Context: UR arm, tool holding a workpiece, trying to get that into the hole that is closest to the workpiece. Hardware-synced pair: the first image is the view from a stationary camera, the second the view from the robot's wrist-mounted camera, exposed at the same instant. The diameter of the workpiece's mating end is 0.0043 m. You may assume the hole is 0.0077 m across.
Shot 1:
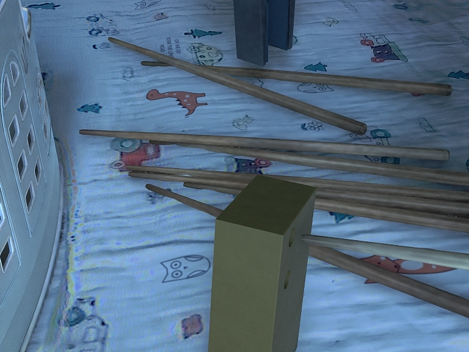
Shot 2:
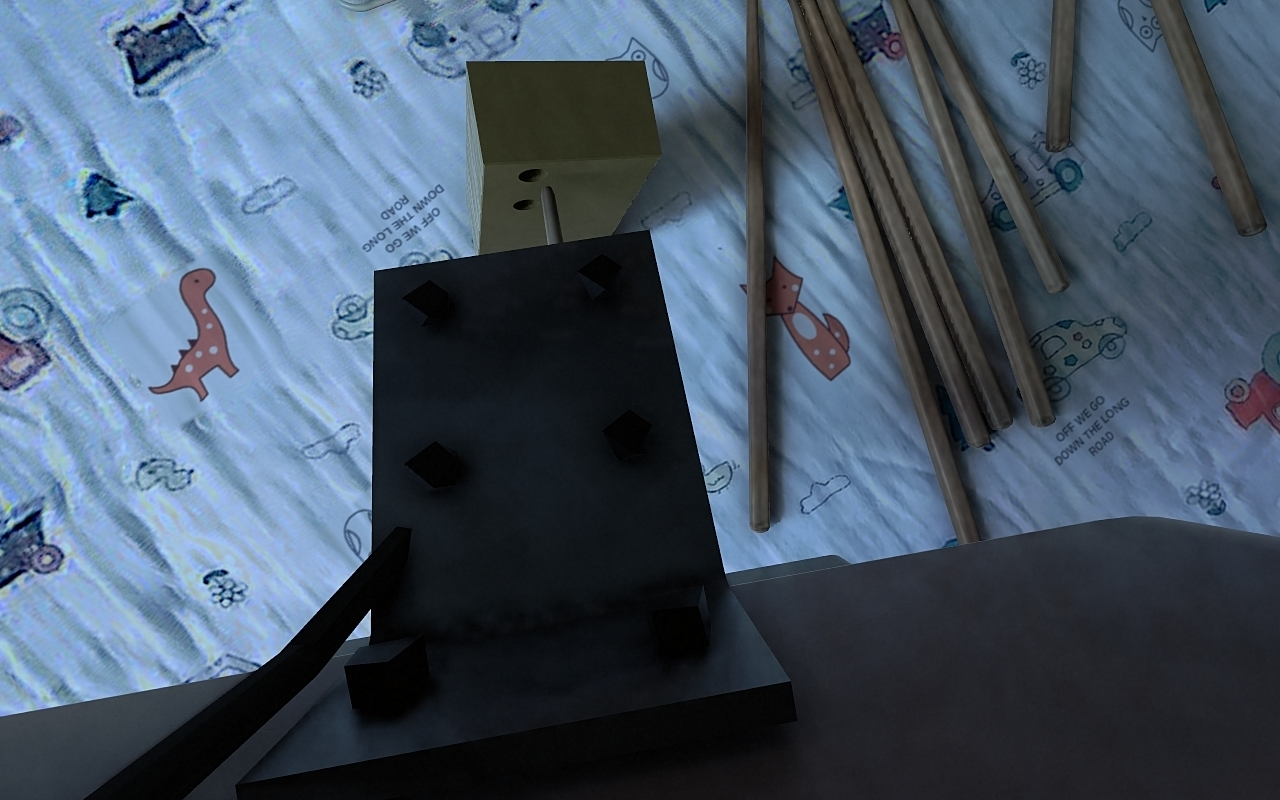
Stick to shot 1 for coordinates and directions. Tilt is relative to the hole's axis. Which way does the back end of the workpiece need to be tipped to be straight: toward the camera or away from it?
The back end needs to be tipped away from the camera.

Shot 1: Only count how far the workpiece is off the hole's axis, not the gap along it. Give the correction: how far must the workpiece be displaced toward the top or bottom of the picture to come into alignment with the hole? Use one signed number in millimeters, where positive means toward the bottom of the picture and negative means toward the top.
+0.6 mm

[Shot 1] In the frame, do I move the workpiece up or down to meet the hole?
down

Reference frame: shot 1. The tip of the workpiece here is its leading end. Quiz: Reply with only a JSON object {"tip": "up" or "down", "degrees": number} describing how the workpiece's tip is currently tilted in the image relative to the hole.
{"tip": "down", "degrees": 5}

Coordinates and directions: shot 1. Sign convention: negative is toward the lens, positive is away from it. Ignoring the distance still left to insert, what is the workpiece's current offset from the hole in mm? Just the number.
3.3

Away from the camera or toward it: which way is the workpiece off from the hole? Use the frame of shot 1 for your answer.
away
